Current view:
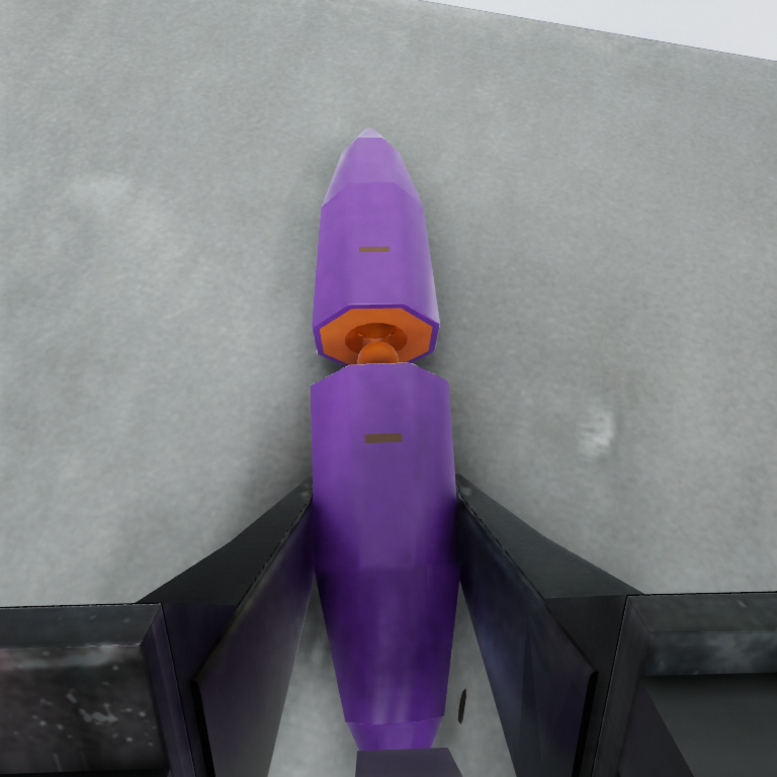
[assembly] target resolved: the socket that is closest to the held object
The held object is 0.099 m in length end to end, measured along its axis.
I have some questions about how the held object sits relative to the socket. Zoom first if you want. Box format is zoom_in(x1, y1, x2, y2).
zoom_in(290, 300, 490, 500)
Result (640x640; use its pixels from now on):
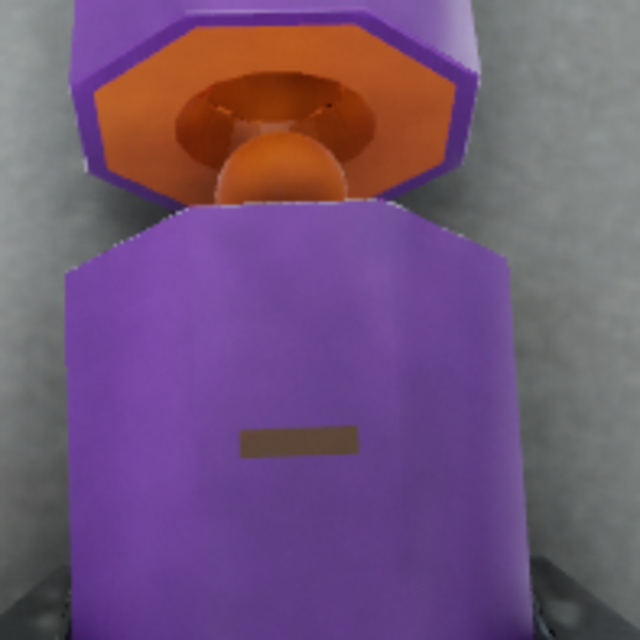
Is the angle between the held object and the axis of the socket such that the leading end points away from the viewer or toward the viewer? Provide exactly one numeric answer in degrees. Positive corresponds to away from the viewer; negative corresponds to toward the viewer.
-0.5
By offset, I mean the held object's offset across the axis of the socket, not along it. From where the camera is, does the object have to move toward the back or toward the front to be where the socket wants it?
back
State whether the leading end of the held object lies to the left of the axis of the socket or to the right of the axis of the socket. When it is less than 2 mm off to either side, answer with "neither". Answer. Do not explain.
neither
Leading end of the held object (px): (279, 140)
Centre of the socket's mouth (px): (276, 127)
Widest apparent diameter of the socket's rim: 192 px
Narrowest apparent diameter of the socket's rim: 100 px
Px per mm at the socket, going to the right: 11.6
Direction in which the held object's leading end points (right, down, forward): [-0.05, -0.90, 0.43]
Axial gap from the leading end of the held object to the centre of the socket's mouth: 2 mm
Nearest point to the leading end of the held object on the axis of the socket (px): (276, 152)
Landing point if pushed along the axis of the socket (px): (278, 115)
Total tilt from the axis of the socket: 0.8 deg
